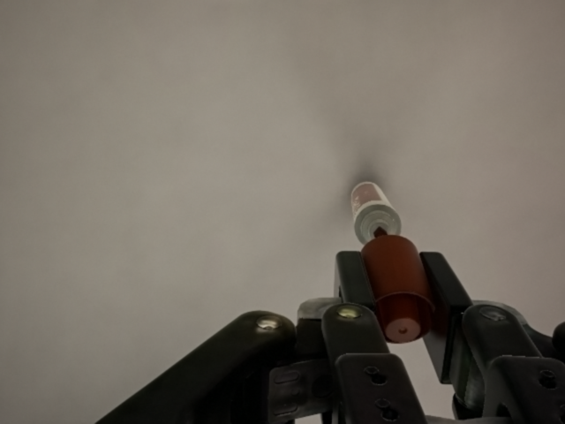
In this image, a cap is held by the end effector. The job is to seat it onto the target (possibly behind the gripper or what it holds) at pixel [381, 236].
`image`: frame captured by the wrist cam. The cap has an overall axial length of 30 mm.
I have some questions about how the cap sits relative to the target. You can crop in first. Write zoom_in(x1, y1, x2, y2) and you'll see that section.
zoom_in(330, 230, 450, 350)
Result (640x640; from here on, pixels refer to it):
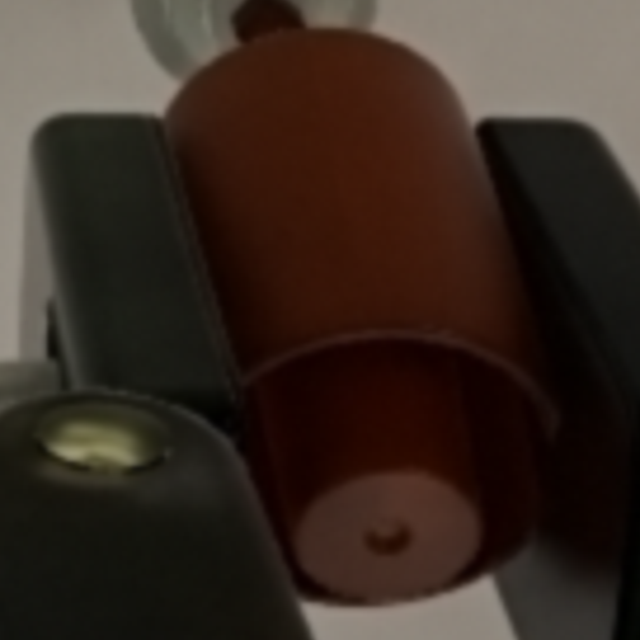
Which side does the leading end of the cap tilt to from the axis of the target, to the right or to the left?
left
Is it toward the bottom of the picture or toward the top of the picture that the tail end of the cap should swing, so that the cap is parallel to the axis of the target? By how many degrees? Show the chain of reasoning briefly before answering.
Leading end at [310, 152]
30 mm back along its center line: [387, 534]
If it were straight, that would be at [364, 301]
The difference has a component of 250.0 px toward the bottom of the picture
At about 20.06 px/mm, that's 250.0 / 20.06 = 12.5 mm
Its tail end leans asin(12.5 / 30) = 25° that way, so its leading end points toward the top of the picture
Answer: 25° up
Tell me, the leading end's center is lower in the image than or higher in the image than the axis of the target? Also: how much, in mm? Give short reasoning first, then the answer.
Leading end at [310, 152], target at [271, 33]
Gap along the axis ≈ 26.5 mm
Pushed straight on, it lands at [275, 58]
Its miss has a component of 24.3 px toward the bottom of the picture
Scale that way ≈ 14.87 px/mm
Offset = 24.3 / 14.87 = 1.6 mm
Answer: 1.6 mm lower
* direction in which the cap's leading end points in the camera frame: [0.03, -0.55, 0.83]
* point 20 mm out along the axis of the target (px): [296, 99]
